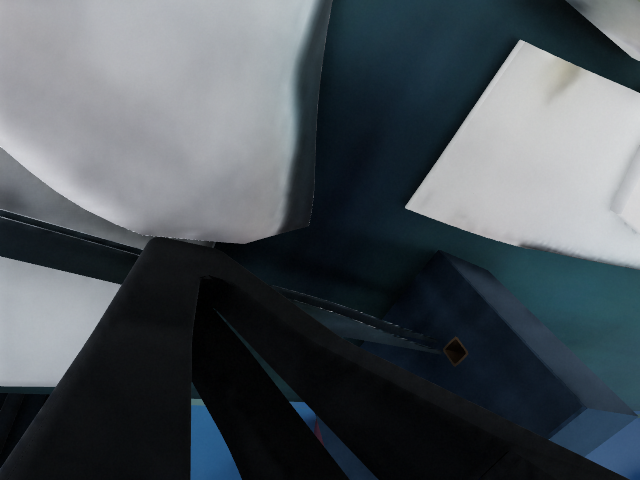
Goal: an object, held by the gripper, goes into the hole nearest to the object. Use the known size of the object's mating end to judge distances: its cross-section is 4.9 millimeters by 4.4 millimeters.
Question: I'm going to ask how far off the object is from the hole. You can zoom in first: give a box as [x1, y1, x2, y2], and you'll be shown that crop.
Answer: [370, 260, 520, 410]
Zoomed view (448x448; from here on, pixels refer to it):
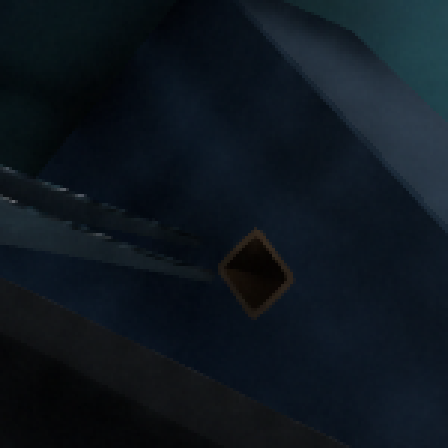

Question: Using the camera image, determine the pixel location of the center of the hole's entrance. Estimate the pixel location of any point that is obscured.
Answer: (254, 273)

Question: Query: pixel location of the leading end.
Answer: (204, 258)

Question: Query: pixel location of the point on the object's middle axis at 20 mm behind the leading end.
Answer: (60, 220)

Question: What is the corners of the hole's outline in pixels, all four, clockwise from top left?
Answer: (255, 233), (288, 277), (253, 313), (222, 268)

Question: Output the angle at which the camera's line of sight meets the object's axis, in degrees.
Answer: 40 degrees

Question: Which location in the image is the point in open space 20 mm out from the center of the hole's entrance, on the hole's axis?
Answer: (110, 239)

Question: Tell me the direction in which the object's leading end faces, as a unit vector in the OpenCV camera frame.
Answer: [0.82, 0.31, 0.48]

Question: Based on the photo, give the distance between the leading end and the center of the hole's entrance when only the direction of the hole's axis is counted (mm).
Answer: 2 mm

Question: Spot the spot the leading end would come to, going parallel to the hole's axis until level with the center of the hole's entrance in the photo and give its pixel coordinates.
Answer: (218, 261)

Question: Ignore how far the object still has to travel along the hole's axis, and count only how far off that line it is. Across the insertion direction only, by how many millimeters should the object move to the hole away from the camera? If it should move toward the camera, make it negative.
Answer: -4 mm

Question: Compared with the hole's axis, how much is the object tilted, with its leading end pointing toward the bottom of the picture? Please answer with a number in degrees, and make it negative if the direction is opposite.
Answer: +1

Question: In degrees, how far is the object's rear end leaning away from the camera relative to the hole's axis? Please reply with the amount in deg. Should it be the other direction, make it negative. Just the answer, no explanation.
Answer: 0
